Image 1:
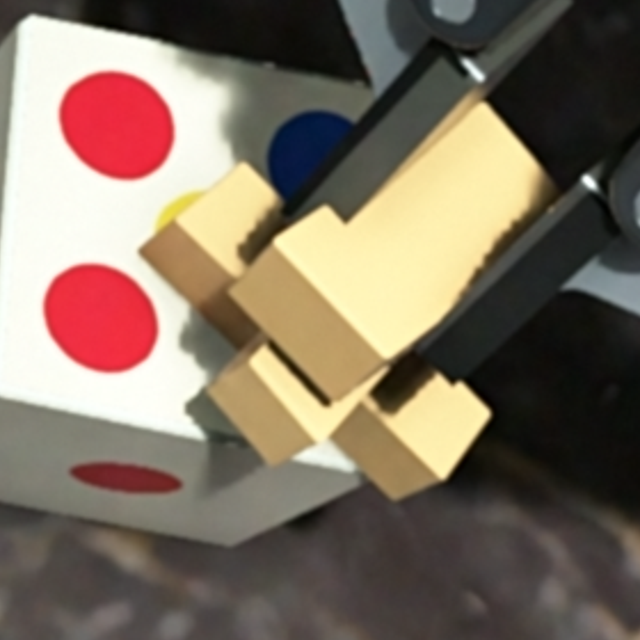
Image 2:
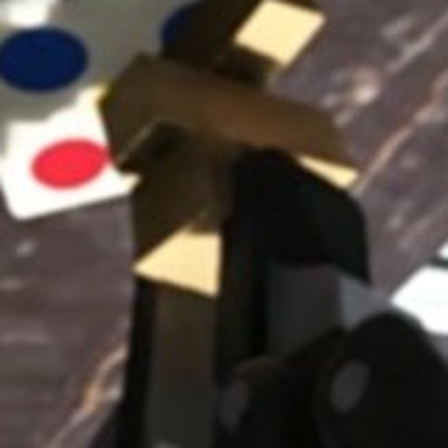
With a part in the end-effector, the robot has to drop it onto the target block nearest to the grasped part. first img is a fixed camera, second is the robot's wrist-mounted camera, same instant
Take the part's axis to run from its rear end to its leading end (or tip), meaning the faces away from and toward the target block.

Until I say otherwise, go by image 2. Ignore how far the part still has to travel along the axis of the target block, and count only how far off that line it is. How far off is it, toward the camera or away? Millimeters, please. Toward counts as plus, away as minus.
-2.5 mm
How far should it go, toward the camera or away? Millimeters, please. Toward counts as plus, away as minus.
+2.5 mm
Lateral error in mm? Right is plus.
-0.7 mm
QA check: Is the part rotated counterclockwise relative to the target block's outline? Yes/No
No
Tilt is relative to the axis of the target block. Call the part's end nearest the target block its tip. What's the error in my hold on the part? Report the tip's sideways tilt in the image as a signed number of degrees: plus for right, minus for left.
7°
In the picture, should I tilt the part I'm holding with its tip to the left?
Yes
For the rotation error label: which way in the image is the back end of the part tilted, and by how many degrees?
Left, 7°
